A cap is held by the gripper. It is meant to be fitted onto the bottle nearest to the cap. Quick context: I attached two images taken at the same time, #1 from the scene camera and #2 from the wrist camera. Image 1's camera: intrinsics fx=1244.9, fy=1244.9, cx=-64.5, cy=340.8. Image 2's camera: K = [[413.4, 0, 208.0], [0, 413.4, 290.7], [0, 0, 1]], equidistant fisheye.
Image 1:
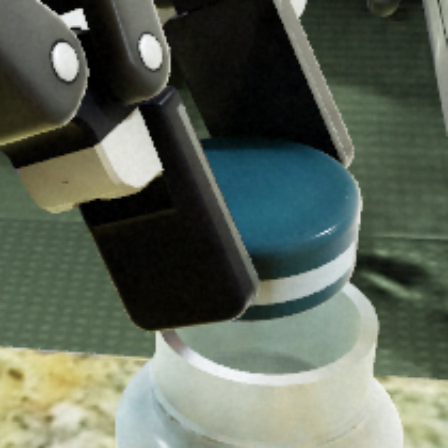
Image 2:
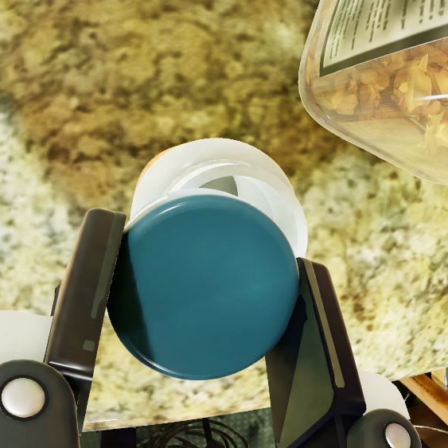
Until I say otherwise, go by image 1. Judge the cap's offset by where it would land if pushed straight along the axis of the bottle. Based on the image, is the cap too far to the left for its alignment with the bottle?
Yes

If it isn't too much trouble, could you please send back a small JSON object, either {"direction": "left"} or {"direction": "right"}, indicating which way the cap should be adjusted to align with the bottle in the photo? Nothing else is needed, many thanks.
{"direction": "right"}

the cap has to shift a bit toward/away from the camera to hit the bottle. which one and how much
toward, 10 mm

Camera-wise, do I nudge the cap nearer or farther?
nearer

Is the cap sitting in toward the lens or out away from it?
out
